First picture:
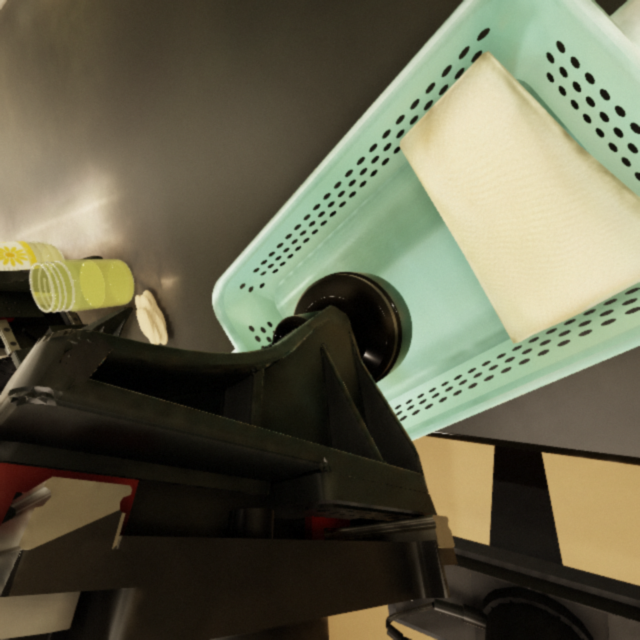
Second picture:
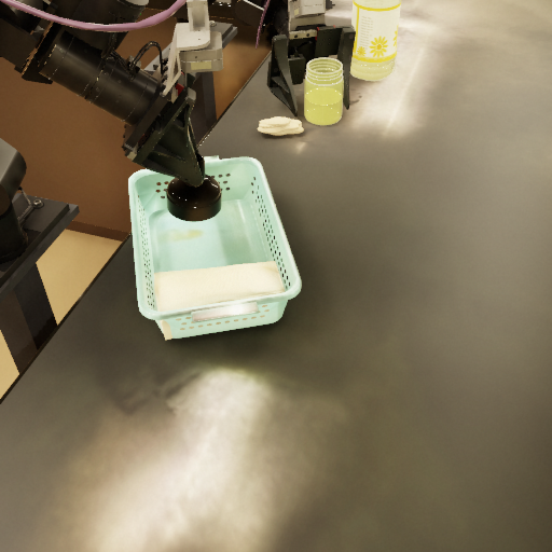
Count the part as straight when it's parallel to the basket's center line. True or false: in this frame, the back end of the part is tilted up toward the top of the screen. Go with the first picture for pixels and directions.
True
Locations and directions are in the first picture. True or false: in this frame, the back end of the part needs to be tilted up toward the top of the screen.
False
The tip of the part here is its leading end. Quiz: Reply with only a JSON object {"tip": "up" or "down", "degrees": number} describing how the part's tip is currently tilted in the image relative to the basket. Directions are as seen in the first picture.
{"tip": "down", "degrees": 4}
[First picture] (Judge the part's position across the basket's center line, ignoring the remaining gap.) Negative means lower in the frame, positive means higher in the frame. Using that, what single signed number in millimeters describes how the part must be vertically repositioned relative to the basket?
+17.1 mm
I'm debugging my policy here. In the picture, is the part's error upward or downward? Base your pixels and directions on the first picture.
Downward
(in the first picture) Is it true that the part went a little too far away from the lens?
Yes
